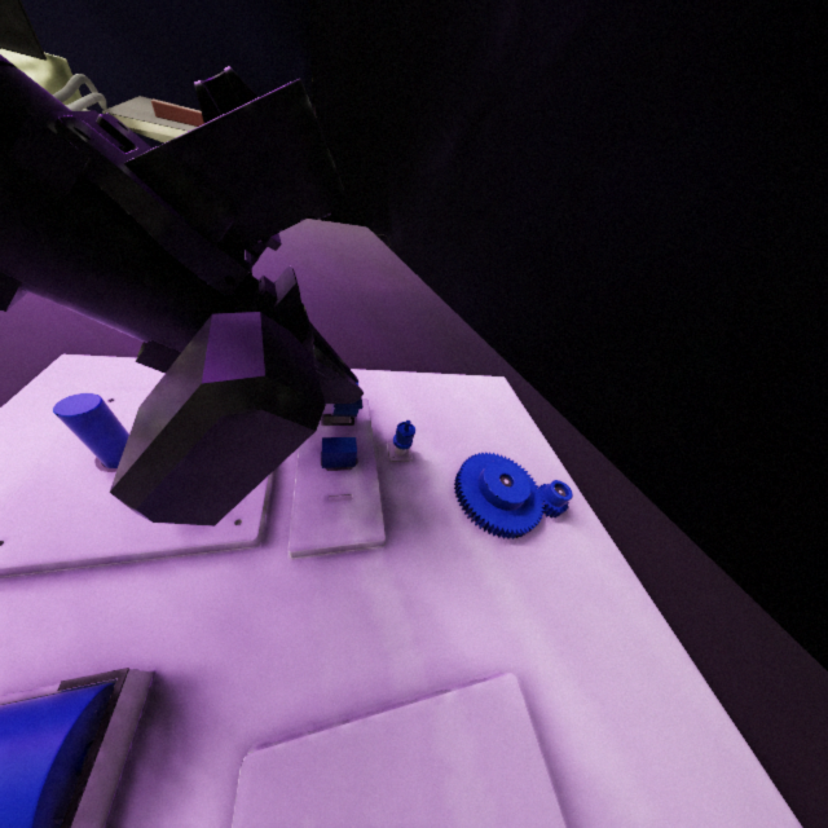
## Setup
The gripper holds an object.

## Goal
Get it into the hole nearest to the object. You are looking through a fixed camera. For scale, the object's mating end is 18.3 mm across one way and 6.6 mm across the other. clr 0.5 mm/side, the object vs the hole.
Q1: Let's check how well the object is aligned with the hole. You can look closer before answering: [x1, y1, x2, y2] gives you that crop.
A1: [270, 350, 400, 480]
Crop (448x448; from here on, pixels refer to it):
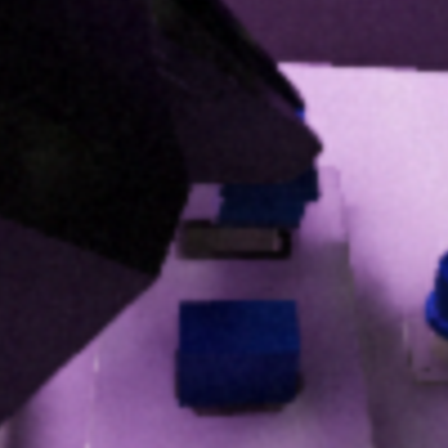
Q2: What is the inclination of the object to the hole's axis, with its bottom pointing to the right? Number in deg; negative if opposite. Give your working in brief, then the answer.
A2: Bottom at (254, 218)
10 mm back along its center line: (265, 183)
If it were straight, that would be at (256, 184)
The difference has a component of 9.4 px to the right
At about 4.95 px/mm, that's 9.4 / 4.95 = 1.9 mm
Its top leans asin(1.9 / 10) = 11° that way, so its bottom points to the left
Final answer: -11
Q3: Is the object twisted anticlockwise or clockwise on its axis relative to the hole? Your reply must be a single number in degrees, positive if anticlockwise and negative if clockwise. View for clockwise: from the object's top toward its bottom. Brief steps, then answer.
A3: Across its bottom, its midline runs from (211, 216) to (295, 220)
Matched to the hole, that would run from (211, 212) to (296, 224)
So it's rolled about 9° anticlockwise
Final answer: +9
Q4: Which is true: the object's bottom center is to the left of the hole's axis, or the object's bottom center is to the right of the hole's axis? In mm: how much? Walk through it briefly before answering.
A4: Bottom at (254, 218), hole at (233, 238)
Gap along the axis ≈ 5.7 mm
Pushed straight in, it lands at (253, 236)
Its miss has a component of 20.4 px to the right
Scale that way ≈ 4.75 px/mm
Offset = 20.4 / 4.75 = 4.3 mm
Final answer: 4.3 mm right
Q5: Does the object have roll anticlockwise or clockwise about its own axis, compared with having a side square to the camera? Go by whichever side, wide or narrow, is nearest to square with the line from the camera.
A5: Anticlockwise
